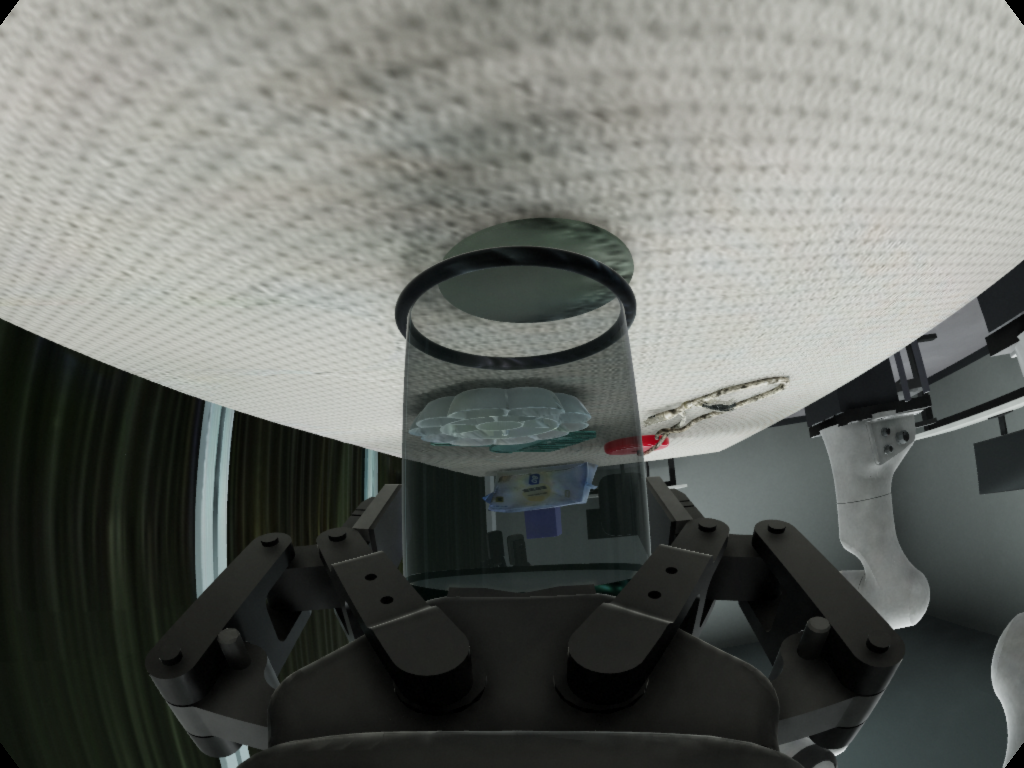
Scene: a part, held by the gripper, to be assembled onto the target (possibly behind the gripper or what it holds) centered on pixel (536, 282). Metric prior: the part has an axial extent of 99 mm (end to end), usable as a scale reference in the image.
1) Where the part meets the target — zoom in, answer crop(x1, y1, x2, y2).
crop(350, 200, 860, 710)
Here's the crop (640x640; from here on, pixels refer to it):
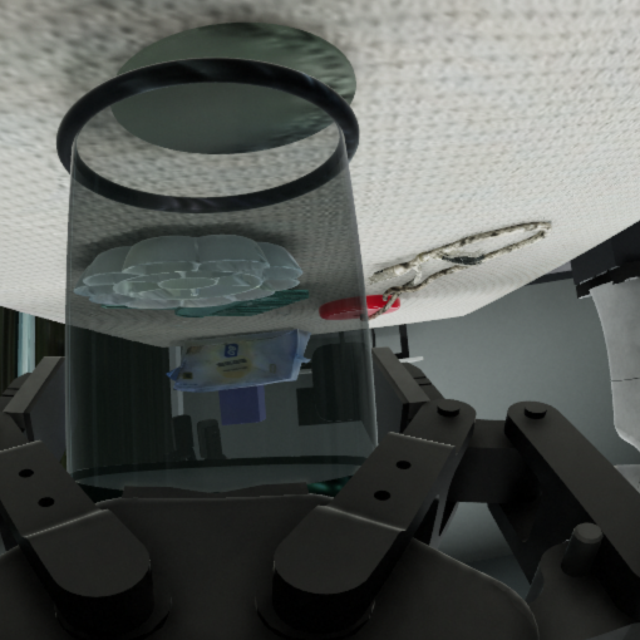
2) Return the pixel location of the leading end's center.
x=207, y=143
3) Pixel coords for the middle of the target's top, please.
x=234, y=103
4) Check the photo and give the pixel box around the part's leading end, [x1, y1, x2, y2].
[60, 52, 351, 200]
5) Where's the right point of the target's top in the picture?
x=355, y=97
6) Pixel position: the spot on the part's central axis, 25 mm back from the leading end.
x=210, y=219
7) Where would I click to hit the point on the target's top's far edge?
x=235, y=154
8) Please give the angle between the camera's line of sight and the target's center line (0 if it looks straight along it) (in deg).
60
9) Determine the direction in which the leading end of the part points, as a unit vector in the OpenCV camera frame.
[-0.04, -0.94, 0.34]
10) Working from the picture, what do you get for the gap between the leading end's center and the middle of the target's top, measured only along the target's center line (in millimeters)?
13.4
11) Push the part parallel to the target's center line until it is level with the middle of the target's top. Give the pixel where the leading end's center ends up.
x=204, y=105
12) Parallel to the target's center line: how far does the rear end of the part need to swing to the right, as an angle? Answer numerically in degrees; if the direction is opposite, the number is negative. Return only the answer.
1
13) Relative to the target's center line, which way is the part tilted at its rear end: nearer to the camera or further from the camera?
nearer
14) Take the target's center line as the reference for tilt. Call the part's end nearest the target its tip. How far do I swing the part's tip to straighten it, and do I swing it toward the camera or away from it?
3°, toward the camera
